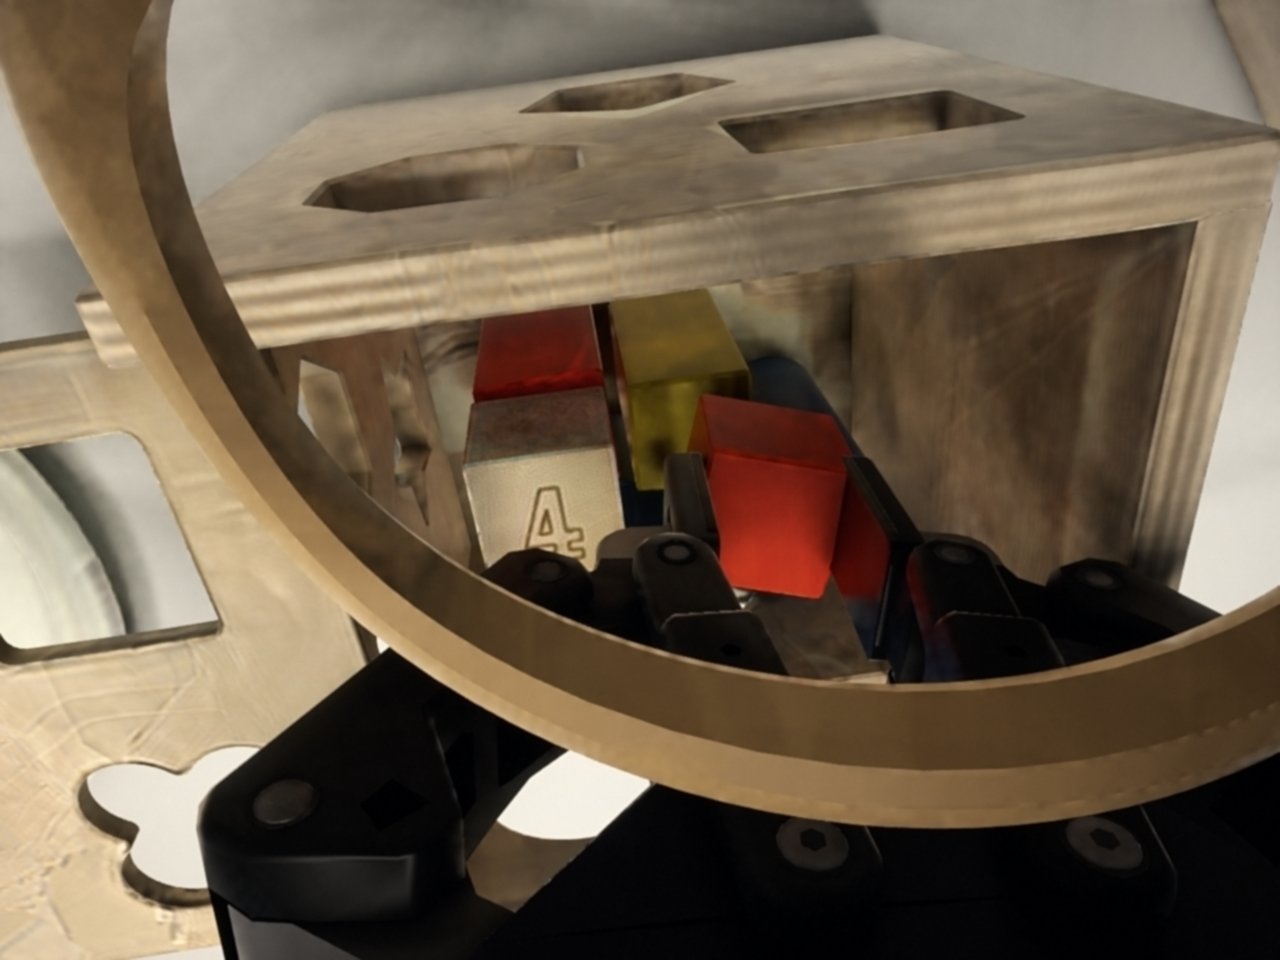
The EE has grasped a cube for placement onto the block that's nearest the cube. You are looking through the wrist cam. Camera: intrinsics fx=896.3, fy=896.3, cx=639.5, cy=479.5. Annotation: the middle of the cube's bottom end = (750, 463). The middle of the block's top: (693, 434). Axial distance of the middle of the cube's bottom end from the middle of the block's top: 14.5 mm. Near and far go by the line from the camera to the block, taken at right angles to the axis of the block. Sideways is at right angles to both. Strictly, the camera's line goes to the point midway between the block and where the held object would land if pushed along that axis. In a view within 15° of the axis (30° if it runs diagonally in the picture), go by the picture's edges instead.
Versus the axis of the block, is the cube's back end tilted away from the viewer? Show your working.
If it were straight, the cube would be seen about 32° from end-on
It's seen about 28° from end-on
Its back end leans 32 - 28 = 4° toward the viewer, so its leading end points away from the viewer
So: No
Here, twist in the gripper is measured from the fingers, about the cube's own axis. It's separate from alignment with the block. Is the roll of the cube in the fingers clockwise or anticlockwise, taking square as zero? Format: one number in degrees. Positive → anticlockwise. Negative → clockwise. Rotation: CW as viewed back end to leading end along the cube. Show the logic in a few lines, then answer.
Across its leading end, its midline runs from (685, 453) to (814, 474)
Square in the fingers, that would run from (683, 462) to (817, 465)
So it's rolled about 9° clockwise
So: -9
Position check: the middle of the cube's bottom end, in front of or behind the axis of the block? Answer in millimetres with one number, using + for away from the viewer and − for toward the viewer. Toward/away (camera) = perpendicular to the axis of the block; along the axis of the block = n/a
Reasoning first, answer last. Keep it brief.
Leading end at (750, 463), block at (693, 434)
Gap along the axis ≈ 14.5 mm
Pushed straight on, it lands at (737, 432)
Its miss has a component of 14.1 px away from the viewer
Scale that way ≈ 3.83 px/mm
Offset = 14.1 / 3.83 = 3.7 mm
So: 3.7
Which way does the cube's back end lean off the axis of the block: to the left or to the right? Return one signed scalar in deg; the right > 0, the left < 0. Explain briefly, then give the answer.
Leading end at (750, 463)
20 mm back along its center line: (763, 509)
If it were straight, that would be at (771, 513)
The difference has a component of 6.6 px to the left
At about 5.18 px/mm, that's 6.6 / 5.18 = 1.3 mm
Its back end leans asin(1.3 / 20) = 4° that way, so its leading end points to the right
So: -4
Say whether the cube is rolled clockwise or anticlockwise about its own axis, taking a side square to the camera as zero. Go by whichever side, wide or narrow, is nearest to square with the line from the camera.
Clockwise
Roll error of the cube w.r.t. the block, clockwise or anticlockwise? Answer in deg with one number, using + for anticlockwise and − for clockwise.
-16
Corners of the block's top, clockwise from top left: (625, 385), (752, 369), (755, 479), (637, 495)
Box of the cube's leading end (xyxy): [671, 391, 833, 530]
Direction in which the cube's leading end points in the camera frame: [-0.02, -0.46, 0.89]
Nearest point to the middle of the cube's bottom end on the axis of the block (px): (703, 465)
